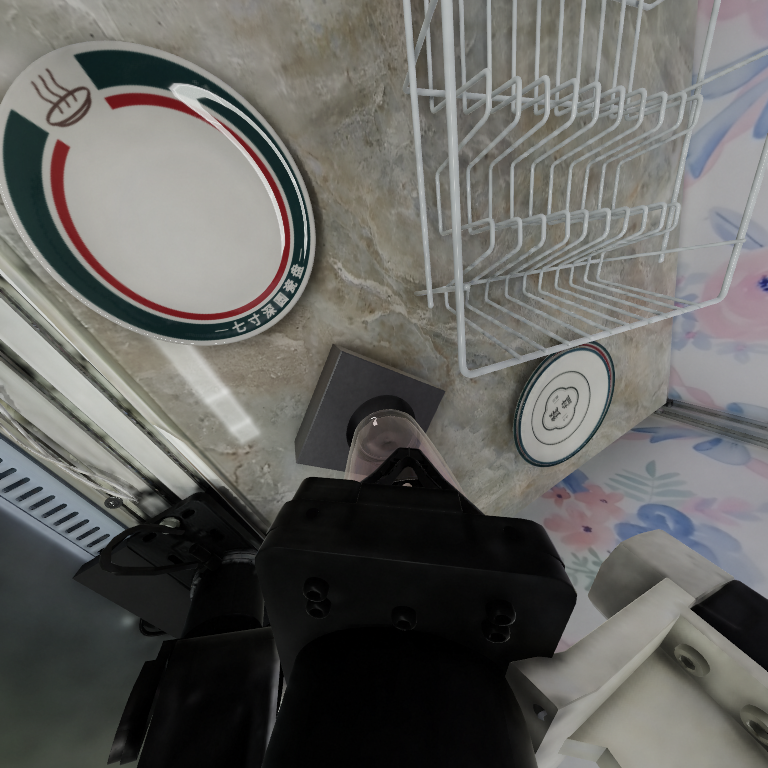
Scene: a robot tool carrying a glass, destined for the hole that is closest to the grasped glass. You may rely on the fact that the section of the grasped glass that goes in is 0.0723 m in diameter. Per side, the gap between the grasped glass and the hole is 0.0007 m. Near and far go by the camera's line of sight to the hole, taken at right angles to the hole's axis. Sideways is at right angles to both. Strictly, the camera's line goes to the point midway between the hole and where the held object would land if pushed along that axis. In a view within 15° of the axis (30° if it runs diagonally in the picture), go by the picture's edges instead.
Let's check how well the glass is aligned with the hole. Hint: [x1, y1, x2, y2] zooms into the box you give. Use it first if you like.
[290, 390, 440, 540]
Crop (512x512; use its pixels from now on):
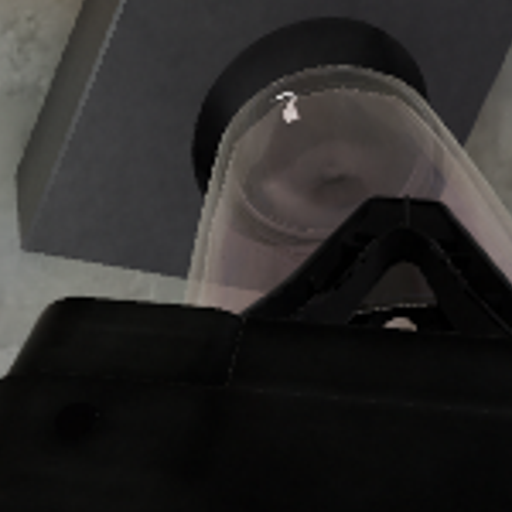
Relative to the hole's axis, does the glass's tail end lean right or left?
Left
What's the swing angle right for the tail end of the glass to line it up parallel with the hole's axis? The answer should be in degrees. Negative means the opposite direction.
16
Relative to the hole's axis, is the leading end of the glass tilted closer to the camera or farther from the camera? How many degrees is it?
0°
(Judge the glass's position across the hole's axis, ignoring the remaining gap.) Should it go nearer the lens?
No
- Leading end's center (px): [330, 159]
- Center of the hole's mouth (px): [316, 136]
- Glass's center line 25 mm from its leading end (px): [343, 222]
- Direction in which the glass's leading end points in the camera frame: [-0.12, -0.44, 0.89]
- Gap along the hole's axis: 20 mm
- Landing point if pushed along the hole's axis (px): [306, 127]
